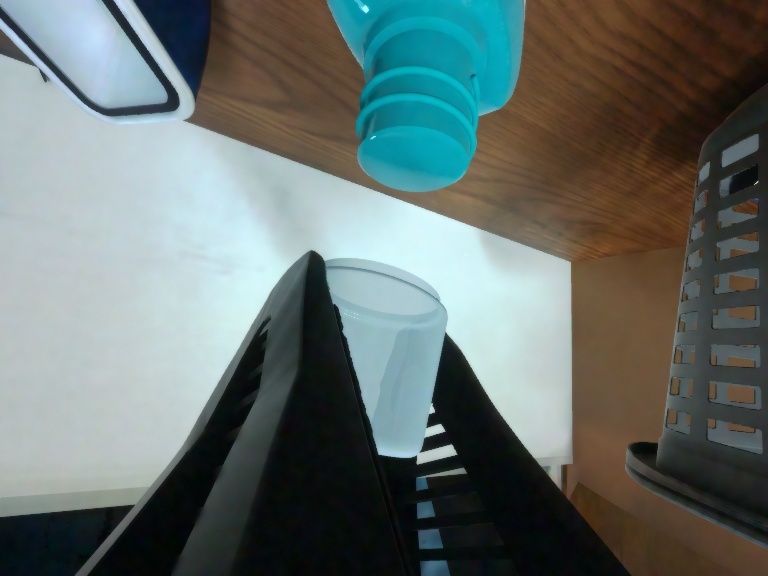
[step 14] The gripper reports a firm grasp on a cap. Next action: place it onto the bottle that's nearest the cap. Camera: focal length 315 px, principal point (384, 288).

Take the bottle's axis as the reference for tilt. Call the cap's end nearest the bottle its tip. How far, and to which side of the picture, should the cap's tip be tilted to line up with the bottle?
6.8° to the left
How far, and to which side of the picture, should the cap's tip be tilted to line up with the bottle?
6.8° to the left
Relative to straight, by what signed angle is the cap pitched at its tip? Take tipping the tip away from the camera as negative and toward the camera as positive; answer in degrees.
-12.4°
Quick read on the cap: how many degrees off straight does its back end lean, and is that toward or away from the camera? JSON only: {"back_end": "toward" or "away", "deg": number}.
{"back_end": "toward", "deg": 12.4}
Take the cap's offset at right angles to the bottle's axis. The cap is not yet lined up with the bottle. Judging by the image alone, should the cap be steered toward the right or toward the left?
Toward the right
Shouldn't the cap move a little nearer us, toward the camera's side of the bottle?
Yes
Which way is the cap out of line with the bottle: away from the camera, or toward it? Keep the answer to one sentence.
It is out of line away from the camera.
